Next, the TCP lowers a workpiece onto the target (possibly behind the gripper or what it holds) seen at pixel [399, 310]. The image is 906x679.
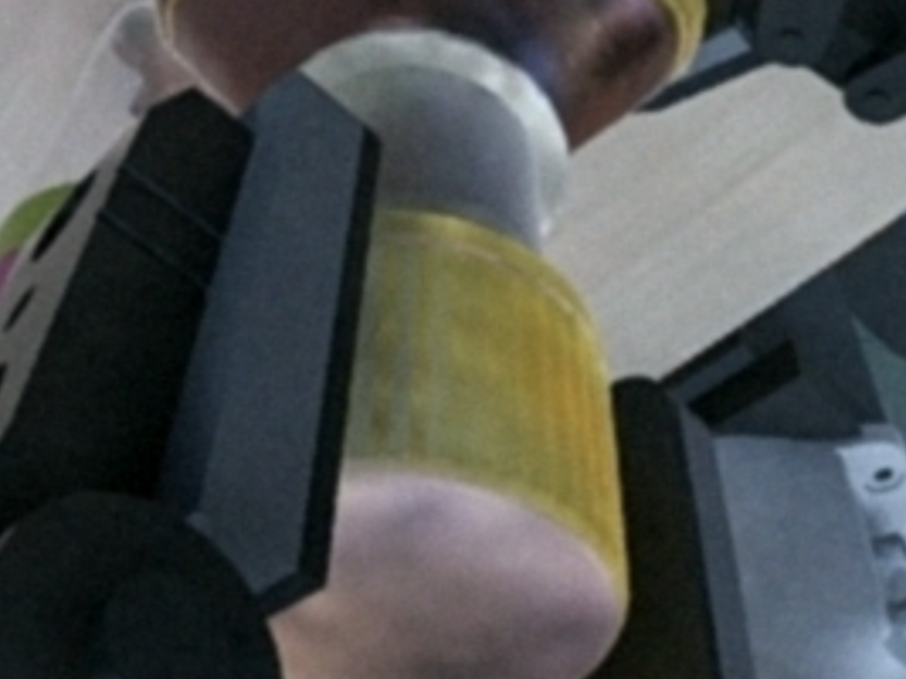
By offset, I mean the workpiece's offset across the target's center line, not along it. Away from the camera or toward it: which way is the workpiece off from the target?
toward

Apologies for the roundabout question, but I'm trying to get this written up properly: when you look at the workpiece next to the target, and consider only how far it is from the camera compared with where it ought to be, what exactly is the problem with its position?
It's too close to the camera
